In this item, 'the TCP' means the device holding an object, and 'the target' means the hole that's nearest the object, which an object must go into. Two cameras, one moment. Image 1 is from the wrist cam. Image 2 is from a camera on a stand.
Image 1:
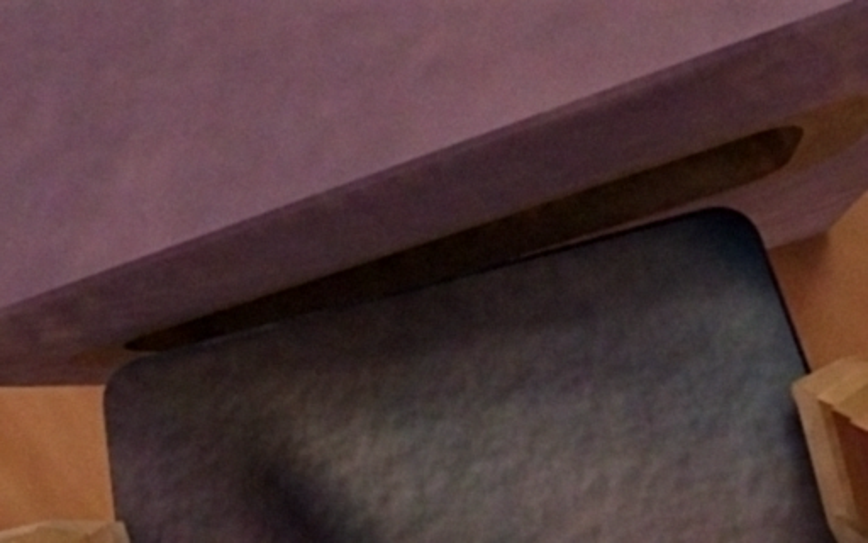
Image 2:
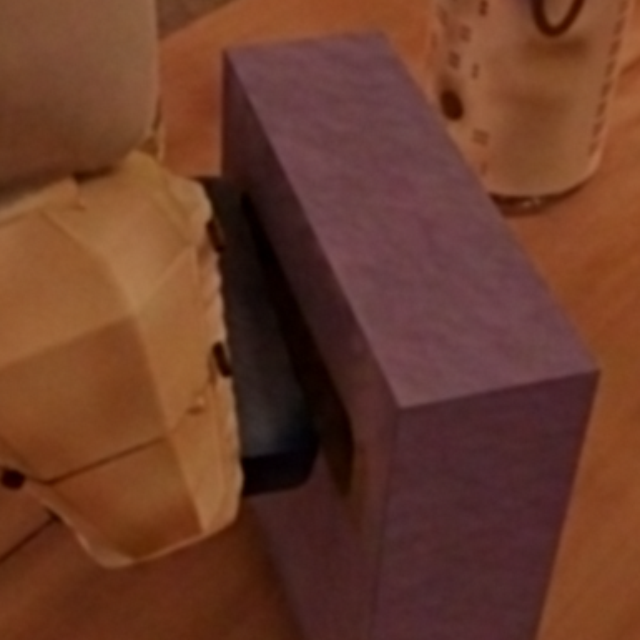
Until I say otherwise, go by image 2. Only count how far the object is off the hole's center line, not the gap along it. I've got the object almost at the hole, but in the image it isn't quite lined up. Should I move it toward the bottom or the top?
bottom

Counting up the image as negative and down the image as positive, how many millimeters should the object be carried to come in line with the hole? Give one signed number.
+3.5 mm

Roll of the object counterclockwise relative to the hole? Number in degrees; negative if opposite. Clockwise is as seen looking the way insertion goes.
-11

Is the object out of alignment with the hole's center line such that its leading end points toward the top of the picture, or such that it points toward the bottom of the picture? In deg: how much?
Down, 3°

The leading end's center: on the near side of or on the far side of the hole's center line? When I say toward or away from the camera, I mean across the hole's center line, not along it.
Far side

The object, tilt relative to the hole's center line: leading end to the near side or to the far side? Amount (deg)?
Far side, 3°

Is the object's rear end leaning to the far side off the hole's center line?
No
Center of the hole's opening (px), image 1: [444, 260]
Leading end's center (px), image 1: [419, 294]
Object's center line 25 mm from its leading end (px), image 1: [467, 496]
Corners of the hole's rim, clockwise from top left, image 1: [103, 349], [812, 114], [784, 172], [208, 354]
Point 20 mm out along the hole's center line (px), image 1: [486, 417]
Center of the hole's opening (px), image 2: [291, 334]
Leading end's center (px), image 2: [271, 321]
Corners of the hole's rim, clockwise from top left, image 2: [241, 180], [356, 433], [348, 511], [239, 255]
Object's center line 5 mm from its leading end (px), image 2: [250, 324]
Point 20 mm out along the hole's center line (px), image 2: [203, 349]
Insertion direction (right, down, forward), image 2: [0.94, -0.16, 0.29]
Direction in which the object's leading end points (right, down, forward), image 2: [0.93, -0.10, 0.34]
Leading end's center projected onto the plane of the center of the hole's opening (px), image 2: [286, 319]
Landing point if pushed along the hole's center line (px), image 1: [413, 268]
